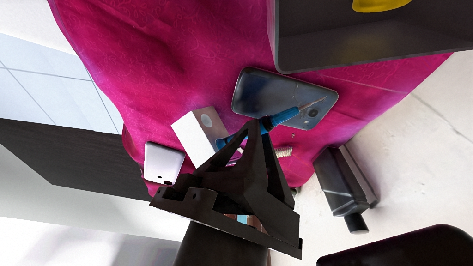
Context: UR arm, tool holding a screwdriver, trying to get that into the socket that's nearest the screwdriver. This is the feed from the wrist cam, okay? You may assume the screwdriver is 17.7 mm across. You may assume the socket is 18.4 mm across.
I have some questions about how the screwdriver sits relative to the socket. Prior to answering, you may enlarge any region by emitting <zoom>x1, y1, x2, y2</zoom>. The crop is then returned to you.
<zoom>180, 90, 280, 190</zoom>
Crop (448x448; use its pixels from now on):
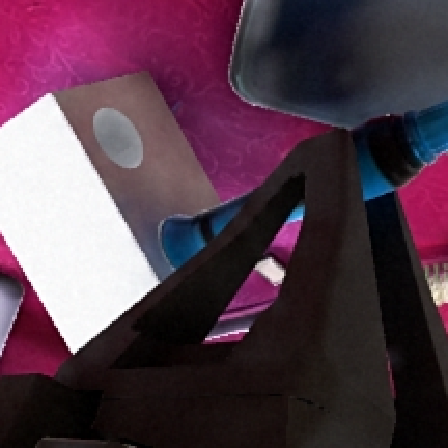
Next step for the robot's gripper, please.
Move the screwdriver 1.7 mm to the far side. Then push it straight in.
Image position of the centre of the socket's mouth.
(180,246)
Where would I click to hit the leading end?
(181,246)
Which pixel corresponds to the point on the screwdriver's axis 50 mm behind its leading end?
(336,175)
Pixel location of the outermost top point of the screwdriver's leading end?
(168,217)
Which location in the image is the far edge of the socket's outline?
(197,238)
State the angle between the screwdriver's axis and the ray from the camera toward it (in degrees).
54°
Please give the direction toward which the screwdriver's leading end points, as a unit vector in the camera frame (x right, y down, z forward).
[-0.79, 0.37, 0.49]
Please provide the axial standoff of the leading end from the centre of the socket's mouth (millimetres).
1.4 mm
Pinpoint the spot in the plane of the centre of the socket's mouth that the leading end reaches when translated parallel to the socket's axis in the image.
(177,248)
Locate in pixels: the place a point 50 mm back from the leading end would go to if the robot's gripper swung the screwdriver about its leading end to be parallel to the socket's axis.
(336,171)
